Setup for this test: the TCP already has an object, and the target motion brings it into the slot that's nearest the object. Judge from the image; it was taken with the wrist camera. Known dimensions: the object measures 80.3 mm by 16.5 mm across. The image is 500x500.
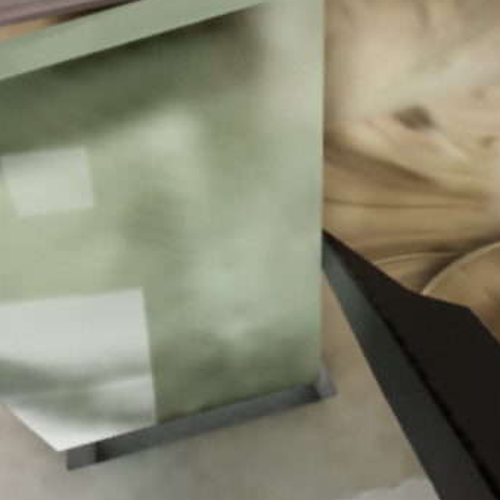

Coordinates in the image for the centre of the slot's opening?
[196, 401]
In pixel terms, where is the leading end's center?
[182, 388]
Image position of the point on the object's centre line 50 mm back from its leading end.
[139, 297]
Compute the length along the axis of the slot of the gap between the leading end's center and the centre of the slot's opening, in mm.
3.9 mm
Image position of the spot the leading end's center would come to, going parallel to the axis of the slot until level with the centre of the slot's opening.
[185, 395]
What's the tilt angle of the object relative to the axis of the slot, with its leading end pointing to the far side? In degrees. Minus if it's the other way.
4
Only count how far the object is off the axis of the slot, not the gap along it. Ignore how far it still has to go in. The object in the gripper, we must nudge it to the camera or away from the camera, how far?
To the camera, 3.2 mm.
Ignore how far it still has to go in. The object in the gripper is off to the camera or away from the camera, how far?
Away from the camera, 3.2 mm.
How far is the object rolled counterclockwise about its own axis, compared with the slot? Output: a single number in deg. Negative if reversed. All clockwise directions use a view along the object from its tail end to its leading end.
-1
